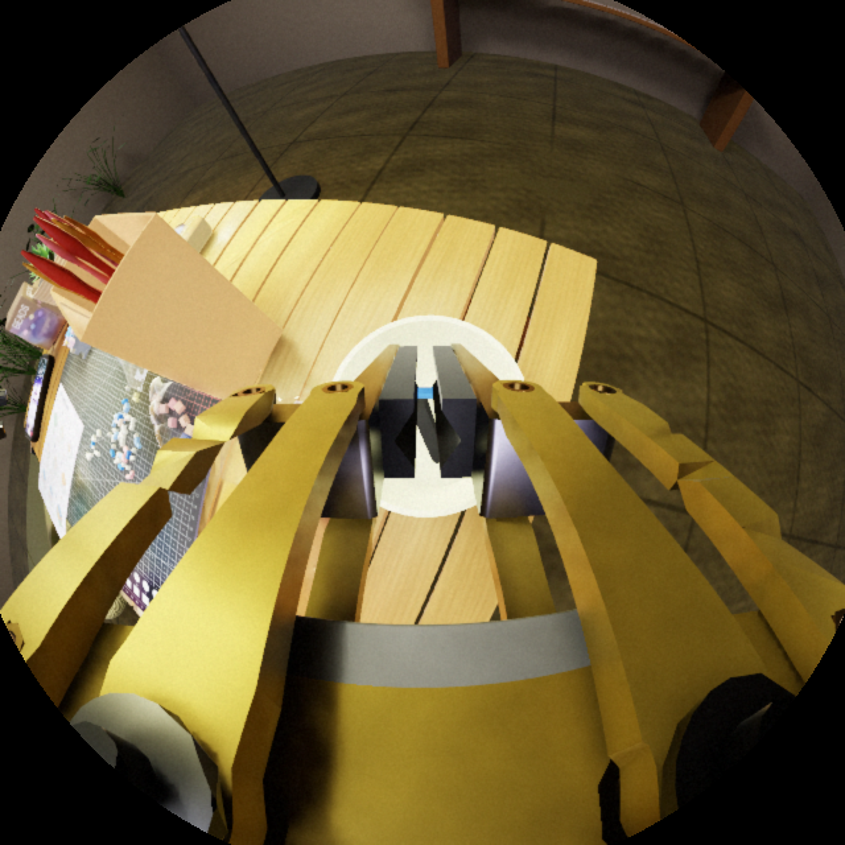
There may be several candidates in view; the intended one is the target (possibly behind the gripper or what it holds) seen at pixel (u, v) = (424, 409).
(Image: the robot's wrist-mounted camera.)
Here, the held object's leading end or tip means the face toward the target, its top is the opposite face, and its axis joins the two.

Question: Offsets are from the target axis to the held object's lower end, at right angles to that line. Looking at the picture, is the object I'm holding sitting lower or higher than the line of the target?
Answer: higher
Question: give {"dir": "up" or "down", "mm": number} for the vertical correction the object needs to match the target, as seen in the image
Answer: {"dir": "down", "mm": 5.4}
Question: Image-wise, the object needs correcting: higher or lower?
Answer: Lower
